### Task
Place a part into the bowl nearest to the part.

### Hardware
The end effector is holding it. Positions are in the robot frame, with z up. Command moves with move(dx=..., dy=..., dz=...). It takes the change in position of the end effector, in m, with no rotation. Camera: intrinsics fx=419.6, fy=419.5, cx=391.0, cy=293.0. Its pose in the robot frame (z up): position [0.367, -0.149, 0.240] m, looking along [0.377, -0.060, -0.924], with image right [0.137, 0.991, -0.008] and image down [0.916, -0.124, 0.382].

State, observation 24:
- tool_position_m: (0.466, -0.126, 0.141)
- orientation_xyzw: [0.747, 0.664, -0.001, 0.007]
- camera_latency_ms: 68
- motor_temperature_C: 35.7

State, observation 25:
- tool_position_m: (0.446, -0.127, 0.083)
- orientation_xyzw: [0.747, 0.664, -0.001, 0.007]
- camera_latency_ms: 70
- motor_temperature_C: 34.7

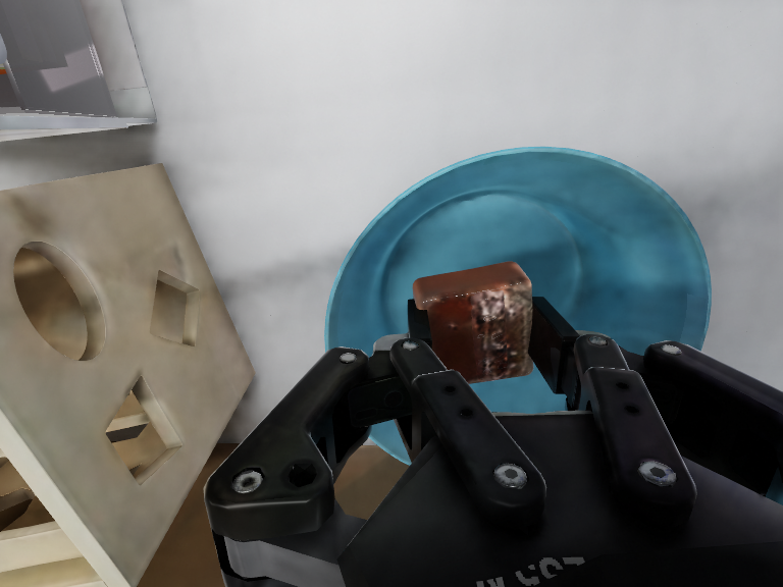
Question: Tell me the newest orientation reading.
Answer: [0.747, 0.664, -0.001, 0.007]

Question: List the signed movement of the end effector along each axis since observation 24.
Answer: (-0.020, -0.001, -0.058)
